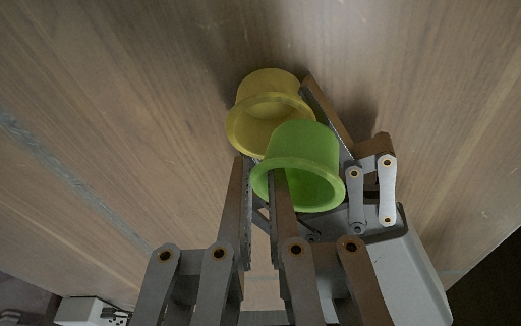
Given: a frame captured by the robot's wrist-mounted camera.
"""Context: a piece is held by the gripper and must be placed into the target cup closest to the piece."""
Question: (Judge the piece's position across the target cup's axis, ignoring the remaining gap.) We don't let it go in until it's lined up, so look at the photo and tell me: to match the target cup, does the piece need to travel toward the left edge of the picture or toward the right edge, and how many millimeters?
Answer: Toward the left edge, 20 mm
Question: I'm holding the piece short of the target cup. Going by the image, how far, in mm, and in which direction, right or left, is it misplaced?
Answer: 20 mm, right
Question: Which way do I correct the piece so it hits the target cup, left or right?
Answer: left
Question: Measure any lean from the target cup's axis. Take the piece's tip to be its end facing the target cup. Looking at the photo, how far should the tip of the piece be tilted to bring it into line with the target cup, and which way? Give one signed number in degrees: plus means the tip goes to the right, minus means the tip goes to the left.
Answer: -13°
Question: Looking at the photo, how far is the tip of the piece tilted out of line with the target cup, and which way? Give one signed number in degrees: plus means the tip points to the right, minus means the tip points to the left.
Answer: 13°
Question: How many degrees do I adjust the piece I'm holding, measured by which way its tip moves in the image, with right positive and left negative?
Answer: -13°
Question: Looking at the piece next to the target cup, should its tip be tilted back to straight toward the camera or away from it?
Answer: Its tip should be tilted back away from the camera.
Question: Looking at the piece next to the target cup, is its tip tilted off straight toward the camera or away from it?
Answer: Its tip is tilted off toward the camera.
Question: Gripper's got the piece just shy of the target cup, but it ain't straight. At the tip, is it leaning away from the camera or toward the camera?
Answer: Toward
